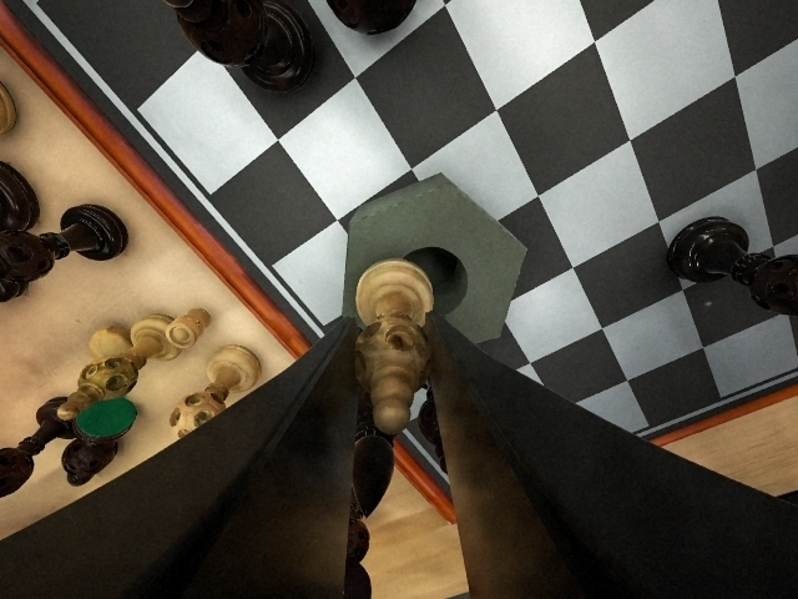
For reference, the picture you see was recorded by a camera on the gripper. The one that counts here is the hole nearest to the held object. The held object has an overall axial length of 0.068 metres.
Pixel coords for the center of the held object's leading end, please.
x=395, y=293

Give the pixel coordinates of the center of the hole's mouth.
x=429, y=284

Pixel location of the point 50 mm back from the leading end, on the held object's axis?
x=391, y=377

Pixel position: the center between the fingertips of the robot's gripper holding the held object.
x=387, y=323

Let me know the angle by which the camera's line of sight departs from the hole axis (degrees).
23°

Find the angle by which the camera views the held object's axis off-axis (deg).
24°

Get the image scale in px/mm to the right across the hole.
2.6

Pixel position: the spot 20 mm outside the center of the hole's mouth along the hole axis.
x=433, y=308

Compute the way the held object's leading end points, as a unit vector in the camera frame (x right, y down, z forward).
[0.01, -0.43, 0.90]

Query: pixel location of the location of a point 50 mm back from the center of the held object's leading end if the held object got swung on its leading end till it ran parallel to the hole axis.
x=389, y=377

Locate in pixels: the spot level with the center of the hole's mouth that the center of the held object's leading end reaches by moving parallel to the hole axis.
x=395, y=288

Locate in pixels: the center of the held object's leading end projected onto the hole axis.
x=430, y=289

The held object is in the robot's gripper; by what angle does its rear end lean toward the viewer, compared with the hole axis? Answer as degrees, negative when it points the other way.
0
